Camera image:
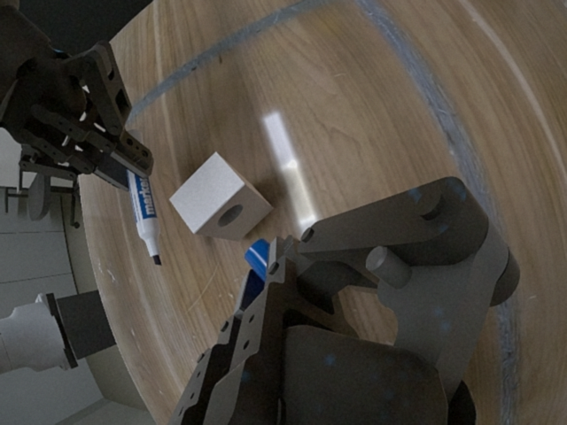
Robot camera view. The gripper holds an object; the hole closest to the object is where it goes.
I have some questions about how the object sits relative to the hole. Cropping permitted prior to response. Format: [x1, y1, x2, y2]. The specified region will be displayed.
[190, 160, 300, 270]
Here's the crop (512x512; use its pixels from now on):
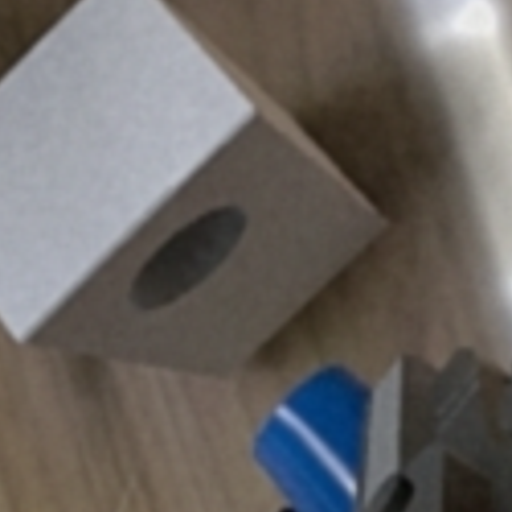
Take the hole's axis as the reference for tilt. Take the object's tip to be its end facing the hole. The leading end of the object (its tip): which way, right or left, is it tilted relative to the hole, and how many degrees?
Left, 4°
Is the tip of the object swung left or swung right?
It's swung left.
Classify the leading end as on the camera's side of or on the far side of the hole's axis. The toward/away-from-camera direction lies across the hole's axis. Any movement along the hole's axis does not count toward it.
camera's side
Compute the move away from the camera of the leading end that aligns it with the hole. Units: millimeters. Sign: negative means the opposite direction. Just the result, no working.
+13
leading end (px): (300, 411)
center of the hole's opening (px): (188, 259)
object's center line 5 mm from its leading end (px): (329, 440)
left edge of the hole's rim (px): (131, 308)
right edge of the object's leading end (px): (346, 365)
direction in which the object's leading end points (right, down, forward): [-0.71, -0.63, 0.32]
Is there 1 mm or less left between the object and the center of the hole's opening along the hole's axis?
no
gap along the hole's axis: 29 mm
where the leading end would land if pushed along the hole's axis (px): (154, 236)
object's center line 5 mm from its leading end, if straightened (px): (327, 443)
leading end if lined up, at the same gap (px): (324, 420)
